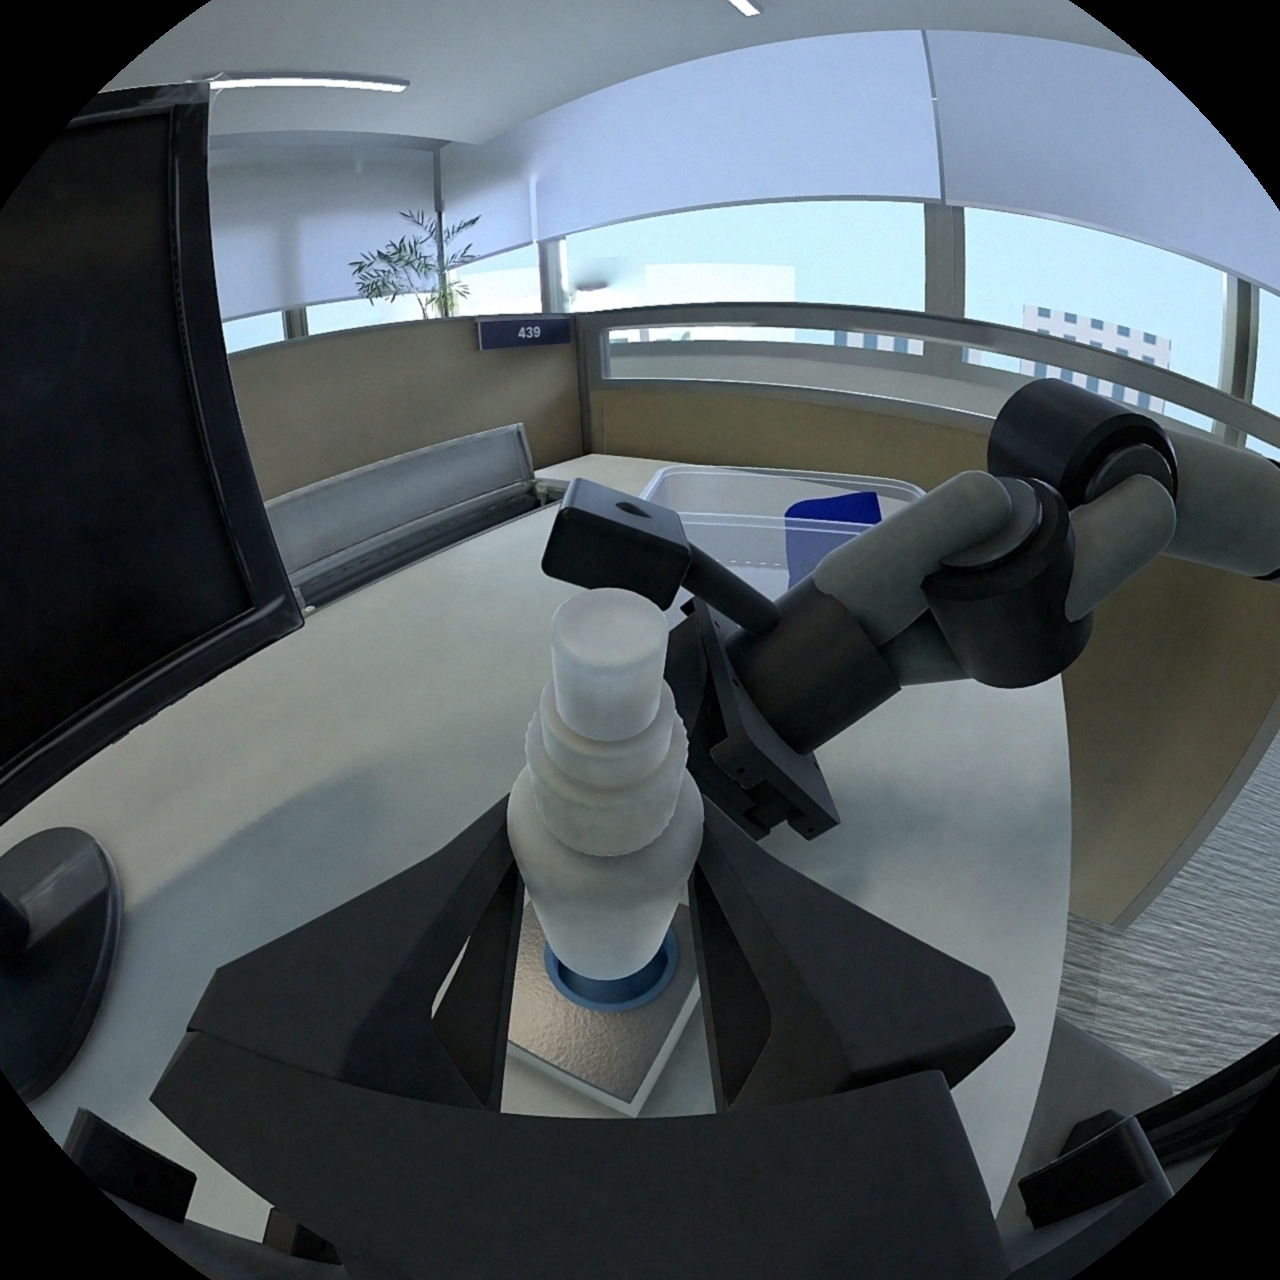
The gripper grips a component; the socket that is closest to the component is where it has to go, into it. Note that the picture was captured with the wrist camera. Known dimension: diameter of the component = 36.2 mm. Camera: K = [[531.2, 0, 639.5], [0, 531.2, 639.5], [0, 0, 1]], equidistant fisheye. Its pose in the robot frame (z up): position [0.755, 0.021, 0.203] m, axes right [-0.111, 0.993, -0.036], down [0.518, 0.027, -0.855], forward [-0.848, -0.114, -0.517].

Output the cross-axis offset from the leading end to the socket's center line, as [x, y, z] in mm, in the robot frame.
[0.0, 0.1, 0.0]
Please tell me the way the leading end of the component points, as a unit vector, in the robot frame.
[-0.21, -0.12, -0.97]
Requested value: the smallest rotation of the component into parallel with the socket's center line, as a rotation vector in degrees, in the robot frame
[7, -12, 0]
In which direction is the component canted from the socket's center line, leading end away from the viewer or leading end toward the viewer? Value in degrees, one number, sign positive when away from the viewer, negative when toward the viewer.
+14
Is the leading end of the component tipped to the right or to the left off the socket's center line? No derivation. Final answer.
left
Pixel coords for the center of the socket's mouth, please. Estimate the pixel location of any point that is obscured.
(610, 951)
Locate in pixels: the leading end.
(604, 925)
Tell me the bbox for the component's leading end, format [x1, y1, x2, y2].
[545, 872, 663, 980]
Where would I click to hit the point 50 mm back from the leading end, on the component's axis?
(605, 866)
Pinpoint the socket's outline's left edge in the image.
(552, 959)
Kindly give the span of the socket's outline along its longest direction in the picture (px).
116 px
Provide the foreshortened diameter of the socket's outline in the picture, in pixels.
99 px
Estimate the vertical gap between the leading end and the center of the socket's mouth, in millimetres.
19.6 mm
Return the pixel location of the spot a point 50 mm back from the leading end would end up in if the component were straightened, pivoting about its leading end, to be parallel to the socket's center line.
(586, 825)
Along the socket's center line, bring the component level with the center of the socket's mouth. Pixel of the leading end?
(609, 951)
